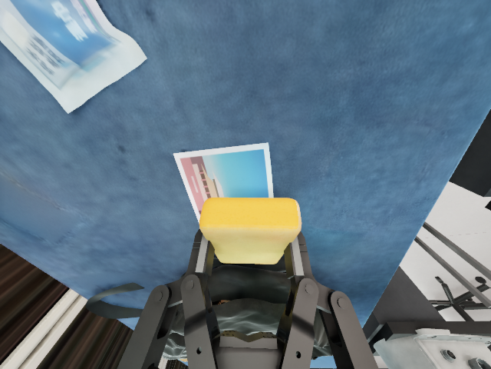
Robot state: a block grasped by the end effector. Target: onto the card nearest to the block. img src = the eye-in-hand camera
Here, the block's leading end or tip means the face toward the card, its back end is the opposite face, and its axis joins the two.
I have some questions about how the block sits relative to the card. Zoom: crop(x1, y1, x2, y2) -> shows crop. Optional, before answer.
crop(70, 20, 340, 290)
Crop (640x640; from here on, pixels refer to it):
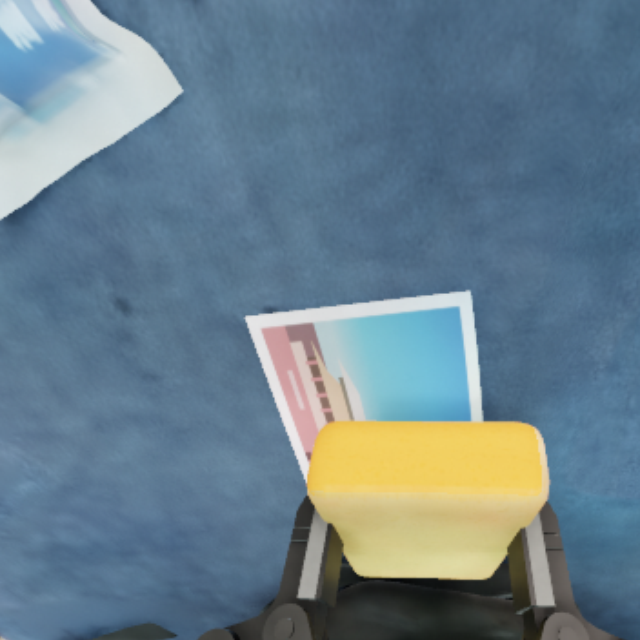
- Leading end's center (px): [425, 484]
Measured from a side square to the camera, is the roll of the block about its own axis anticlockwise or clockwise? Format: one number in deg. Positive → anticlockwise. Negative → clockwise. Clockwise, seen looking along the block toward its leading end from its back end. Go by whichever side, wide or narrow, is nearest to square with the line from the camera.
-1
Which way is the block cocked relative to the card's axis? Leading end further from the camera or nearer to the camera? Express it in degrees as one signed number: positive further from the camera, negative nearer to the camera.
-21
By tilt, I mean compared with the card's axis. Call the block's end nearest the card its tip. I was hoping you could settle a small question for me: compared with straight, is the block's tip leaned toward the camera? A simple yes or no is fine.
Yes
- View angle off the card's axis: 40 degrees
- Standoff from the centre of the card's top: 26.6 mm
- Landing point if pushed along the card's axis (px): [426, 443]
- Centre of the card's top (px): [386, 441]
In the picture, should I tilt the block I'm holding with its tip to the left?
No
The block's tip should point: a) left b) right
b
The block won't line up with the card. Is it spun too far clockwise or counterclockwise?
It's spun 7° too far clockwise.
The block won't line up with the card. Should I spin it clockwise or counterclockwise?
Spin it 7° counterclockwise.
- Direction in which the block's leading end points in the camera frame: [0.02, -0.79, 0.61]
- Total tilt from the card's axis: 21 degrees
